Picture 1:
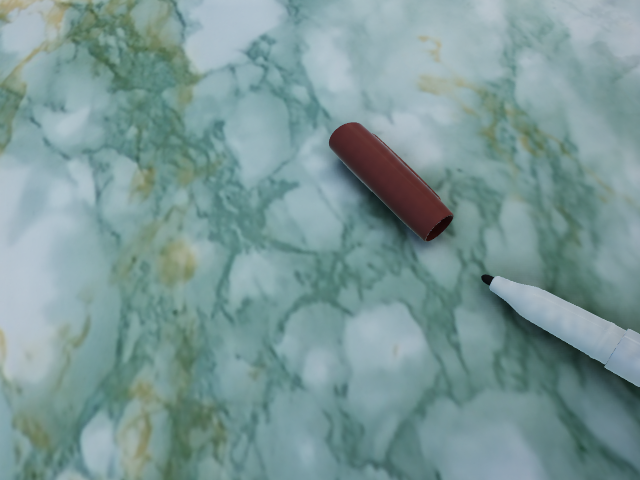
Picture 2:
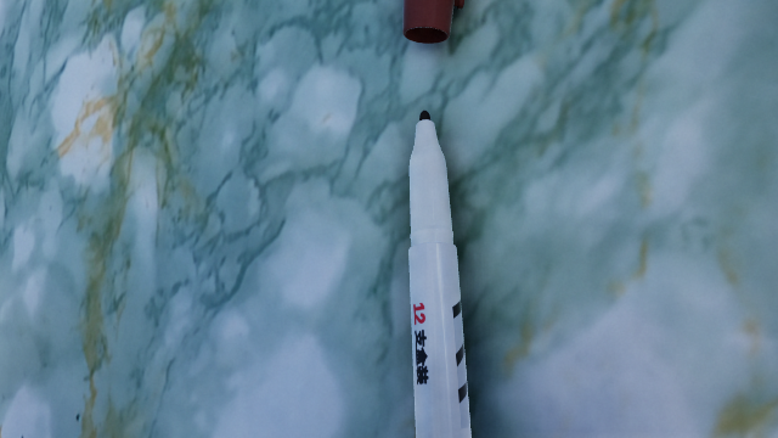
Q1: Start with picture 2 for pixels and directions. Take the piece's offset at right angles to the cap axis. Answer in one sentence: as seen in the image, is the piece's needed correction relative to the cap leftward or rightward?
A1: Its needed correction is leftward.
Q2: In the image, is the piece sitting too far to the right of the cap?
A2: Yes
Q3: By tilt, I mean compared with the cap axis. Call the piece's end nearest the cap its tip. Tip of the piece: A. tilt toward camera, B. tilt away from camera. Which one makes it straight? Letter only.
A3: A
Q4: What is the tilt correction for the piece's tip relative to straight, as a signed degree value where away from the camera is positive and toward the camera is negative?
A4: -18°
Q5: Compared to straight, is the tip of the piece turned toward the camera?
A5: No
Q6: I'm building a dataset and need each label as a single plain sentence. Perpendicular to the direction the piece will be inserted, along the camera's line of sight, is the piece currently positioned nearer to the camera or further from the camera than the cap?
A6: It is positioned further from the camera.
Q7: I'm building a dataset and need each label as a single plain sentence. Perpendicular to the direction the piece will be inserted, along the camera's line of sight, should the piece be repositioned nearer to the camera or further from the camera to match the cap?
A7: It should be repositioned nearer to the camera.
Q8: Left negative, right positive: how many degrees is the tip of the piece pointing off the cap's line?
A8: -7°
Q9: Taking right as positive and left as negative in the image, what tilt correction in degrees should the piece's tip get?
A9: 7°
